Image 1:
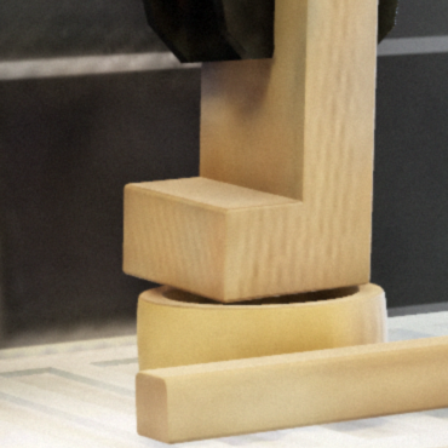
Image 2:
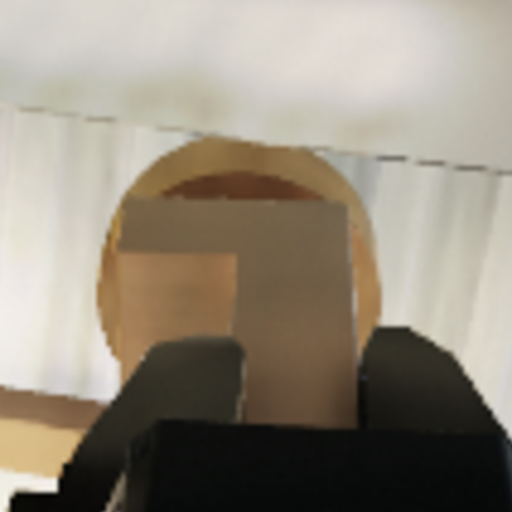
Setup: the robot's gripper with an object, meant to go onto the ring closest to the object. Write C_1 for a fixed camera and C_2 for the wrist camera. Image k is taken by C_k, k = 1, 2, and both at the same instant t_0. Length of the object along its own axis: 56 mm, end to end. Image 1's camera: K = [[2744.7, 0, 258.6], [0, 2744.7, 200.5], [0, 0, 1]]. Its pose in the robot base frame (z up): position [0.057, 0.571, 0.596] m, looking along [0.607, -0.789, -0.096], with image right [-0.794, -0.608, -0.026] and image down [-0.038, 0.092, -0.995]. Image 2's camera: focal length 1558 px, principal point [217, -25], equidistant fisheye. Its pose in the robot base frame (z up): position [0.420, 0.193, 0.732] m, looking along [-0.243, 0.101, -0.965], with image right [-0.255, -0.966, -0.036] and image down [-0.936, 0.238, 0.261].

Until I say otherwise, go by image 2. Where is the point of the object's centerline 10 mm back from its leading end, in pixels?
[233, 328]

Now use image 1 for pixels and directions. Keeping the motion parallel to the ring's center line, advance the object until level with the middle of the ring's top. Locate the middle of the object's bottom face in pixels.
[246, 292]

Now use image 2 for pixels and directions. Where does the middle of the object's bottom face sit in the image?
[235, 288]

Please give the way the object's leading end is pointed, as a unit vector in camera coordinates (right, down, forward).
[0.04, -0.34, 0.94]

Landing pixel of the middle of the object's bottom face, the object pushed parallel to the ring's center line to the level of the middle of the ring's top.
[236, 281]

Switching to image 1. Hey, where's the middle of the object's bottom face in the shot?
[245, 279]

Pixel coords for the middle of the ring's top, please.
[261, 294]

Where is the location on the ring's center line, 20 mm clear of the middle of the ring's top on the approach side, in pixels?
[258, 170]

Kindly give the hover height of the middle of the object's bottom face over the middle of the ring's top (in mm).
2.2 mm

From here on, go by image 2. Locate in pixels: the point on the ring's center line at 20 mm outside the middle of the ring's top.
[235, 376]

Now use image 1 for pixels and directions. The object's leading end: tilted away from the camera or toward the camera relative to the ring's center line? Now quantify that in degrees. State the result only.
away, 4°

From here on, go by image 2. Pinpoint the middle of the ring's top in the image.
[239, 304]

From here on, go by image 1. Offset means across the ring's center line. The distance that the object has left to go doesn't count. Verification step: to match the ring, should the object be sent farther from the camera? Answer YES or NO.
NO

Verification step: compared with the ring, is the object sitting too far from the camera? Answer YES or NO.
YES

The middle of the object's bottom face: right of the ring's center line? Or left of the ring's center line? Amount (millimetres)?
left, 2.5 mm

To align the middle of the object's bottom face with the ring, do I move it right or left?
right

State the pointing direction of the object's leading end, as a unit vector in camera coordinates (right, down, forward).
[-0.02, 0.99, 0.17]

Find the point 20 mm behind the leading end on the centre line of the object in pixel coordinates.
[248, 157]

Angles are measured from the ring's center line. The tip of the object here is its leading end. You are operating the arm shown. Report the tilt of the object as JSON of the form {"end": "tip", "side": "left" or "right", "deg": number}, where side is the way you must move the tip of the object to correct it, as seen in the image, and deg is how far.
{"end": "tip", "side": "right", "deg": 3}

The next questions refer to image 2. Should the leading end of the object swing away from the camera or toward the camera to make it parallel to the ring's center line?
away

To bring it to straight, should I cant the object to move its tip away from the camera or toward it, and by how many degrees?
Tip away from the camera, 5°
